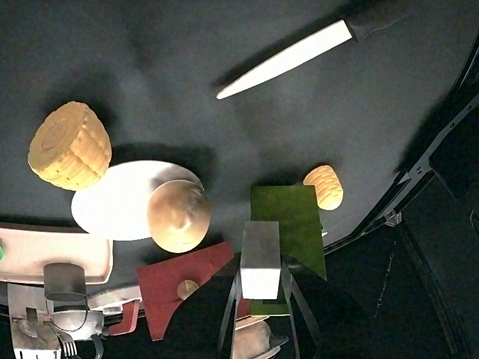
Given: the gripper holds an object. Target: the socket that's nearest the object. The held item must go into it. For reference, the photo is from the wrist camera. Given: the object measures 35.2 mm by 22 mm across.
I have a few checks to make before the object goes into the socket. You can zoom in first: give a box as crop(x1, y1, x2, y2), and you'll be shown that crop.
crop(210, 220, 320, 330)
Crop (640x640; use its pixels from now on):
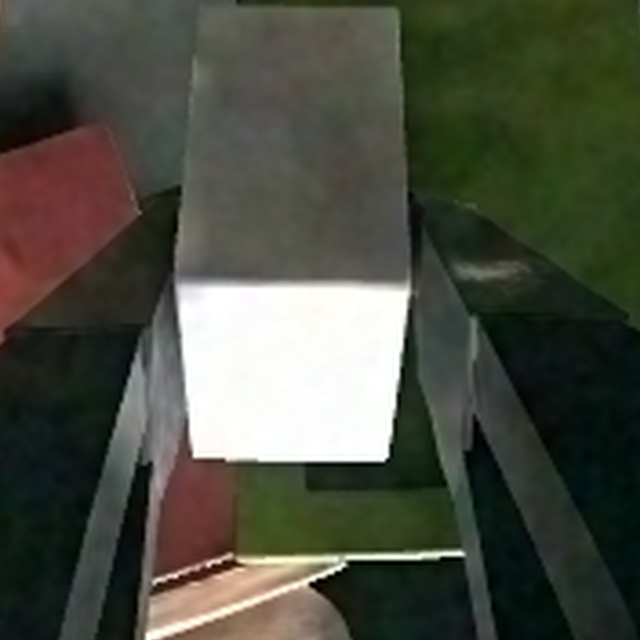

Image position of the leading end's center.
[294, 329]

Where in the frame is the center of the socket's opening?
[394, 346]

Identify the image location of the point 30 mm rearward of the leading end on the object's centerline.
[296, 171]

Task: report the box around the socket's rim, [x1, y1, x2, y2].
[298, 204, 493, 492]

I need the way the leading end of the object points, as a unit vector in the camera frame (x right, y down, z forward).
[0.06, 0.82, 0.57]

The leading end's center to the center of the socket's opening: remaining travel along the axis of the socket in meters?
Unclear from nearly end-on: about 0.0120 to 0.0310 m. A look from the side would help.

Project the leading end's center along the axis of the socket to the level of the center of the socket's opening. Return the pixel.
[290, 352]

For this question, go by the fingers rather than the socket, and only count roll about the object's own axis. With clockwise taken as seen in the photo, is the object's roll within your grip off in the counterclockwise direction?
No

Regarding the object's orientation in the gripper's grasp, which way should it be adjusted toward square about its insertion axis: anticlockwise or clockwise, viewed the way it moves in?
Anticlockwise

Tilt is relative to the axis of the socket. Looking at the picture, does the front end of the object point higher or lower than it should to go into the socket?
lower

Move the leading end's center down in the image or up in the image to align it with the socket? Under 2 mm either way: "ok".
ok

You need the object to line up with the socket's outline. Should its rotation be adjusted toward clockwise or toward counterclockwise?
It should be adjusted toward counterclockwise.
